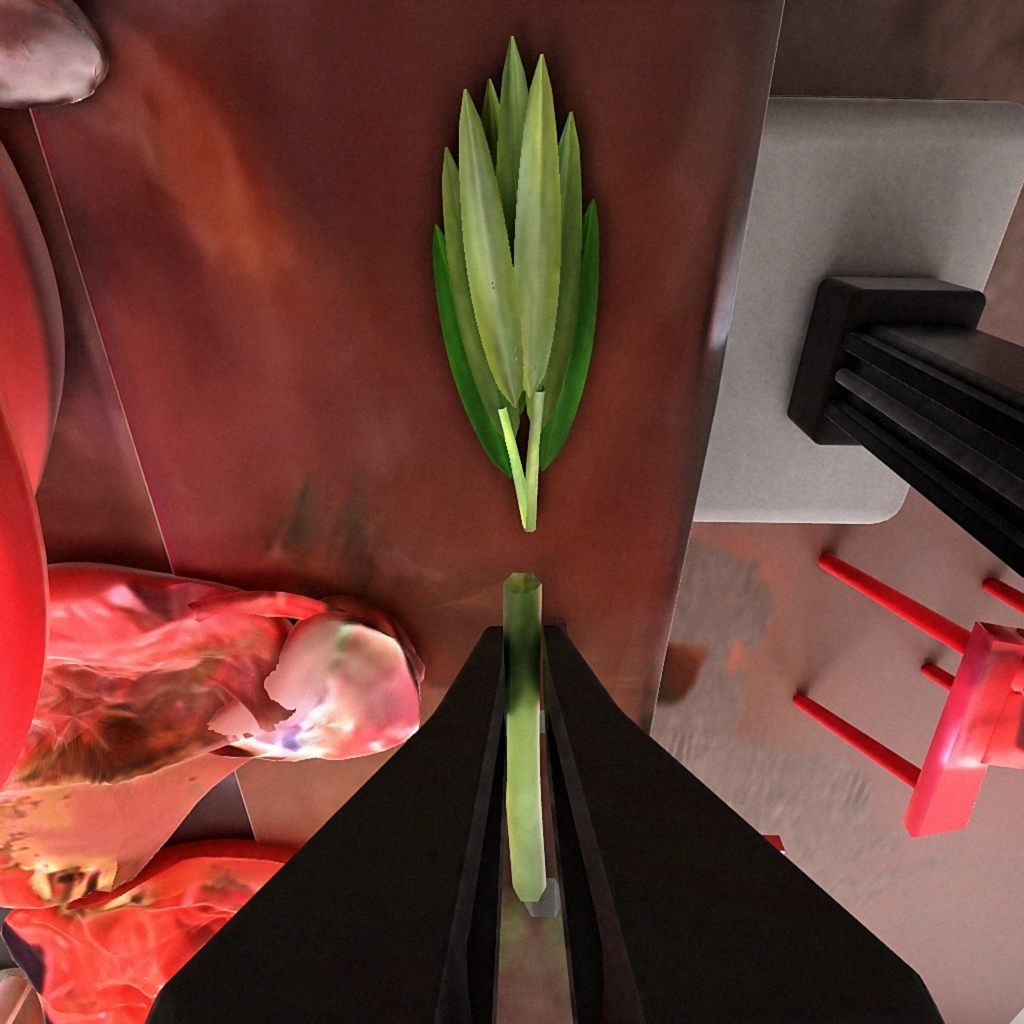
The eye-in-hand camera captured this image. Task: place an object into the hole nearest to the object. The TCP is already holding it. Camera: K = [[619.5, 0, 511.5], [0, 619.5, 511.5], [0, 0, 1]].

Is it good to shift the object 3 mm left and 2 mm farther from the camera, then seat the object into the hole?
No. That move goes the wrong way. Move the object 3 mm right and 2 mm farther from the camera. Then slide it straight in.
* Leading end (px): (529,886)
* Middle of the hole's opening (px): (543,897)
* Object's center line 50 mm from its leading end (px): (525,746)
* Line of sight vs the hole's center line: 28 degrees
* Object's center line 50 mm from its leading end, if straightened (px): (524,743)
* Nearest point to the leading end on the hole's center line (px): (543,879)
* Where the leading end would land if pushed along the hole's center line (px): (530,904)
